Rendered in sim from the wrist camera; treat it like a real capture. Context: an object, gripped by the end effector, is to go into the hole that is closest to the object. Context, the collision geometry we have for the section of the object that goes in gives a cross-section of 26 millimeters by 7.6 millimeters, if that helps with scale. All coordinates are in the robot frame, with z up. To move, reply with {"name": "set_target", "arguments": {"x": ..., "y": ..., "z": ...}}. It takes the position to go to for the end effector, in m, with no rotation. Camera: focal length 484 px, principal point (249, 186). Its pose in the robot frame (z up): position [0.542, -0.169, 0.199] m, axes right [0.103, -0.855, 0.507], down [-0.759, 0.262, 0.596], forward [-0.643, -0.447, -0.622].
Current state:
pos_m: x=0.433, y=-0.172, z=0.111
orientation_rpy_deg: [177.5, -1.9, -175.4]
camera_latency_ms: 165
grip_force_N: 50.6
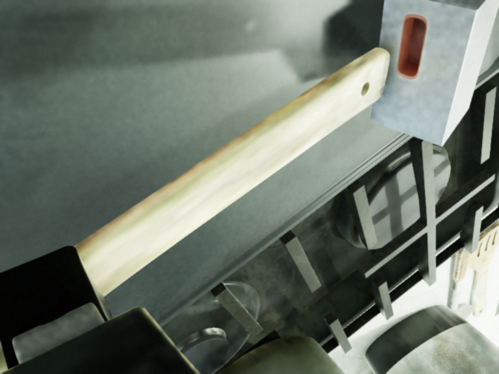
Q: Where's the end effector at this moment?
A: x=0.433, y=-0.172, z=0.111

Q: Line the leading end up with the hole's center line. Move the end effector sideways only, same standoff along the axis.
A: {"name": "set_target", "arguments": {"x": 0.448, "y": -0.173, "z": 0.121}}
